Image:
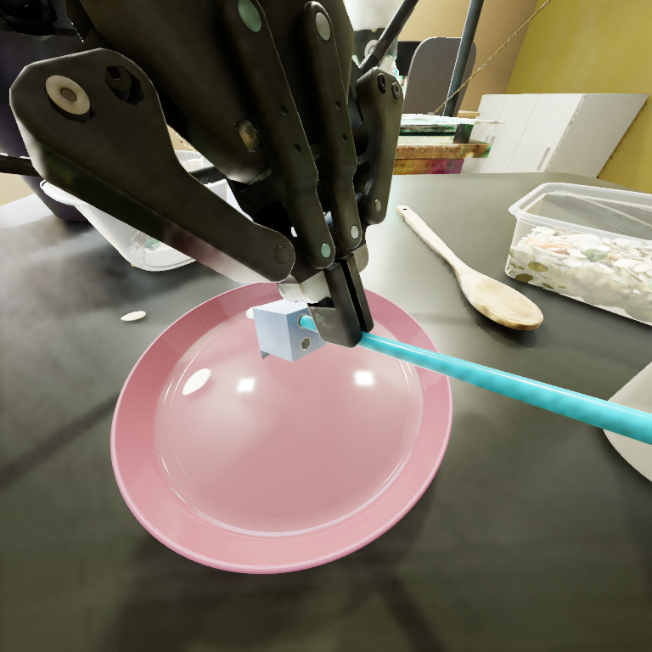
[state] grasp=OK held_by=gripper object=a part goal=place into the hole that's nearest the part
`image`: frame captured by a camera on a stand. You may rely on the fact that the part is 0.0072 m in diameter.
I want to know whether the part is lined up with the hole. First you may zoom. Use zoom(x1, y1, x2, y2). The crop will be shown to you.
zoom(250, 270, 350, 370)
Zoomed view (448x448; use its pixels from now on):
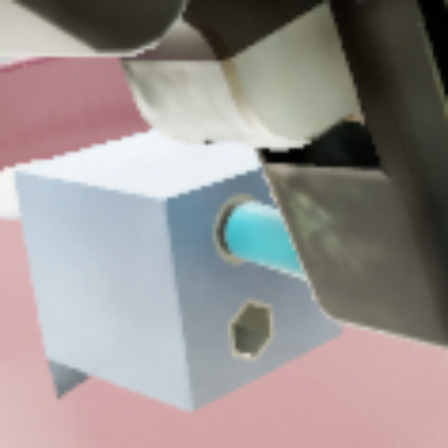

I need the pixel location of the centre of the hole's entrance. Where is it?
(239, 229)

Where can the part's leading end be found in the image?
(243, 228)

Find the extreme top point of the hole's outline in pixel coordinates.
(245, 200)

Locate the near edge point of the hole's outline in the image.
(218, 224)

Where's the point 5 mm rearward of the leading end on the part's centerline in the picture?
(269, 237)

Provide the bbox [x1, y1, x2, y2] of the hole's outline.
[217, 199, 261, 258]

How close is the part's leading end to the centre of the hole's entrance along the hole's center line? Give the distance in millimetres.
4 mm

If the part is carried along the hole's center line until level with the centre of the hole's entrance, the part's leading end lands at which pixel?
(223, 224)

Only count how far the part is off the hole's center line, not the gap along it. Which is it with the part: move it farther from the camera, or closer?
Move it farther from the camera, 3 mm.

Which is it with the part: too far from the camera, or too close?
Too close to the camera, 3 mm.

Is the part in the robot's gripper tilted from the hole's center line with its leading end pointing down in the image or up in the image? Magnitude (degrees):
Up, 4°
